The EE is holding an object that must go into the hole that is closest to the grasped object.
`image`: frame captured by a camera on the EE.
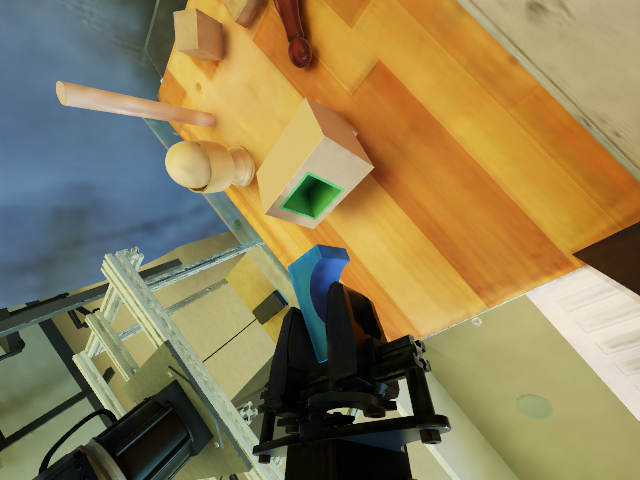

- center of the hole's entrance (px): [312, 198]
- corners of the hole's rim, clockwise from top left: [308, 174], [341, 190], [315, 218], [282, 206]
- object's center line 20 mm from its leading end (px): [326, 284]
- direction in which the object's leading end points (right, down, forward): [-0.33, -0.84, 0.43]
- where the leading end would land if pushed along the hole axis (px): [304, 216]
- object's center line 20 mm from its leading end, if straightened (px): [324, 283]

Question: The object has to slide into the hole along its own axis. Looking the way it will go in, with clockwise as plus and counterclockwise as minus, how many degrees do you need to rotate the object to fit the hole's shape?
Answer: -3.7°

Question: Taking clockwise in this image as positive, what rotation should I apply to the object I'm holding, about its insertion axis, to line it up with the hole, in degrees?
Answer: -3.7°

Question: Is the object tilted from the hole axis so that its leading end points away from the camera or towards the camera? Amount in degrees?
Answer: towards, 8.9°

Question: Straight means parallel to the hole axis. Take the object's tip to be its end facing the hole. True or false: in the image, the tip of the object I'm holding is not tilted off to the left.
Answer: False

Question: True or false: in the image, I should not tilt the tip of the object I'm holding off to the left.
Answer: True

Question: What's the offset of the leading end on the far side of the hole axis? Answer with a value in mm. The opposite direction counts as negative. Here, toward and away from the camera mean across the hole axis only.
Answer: 15.4
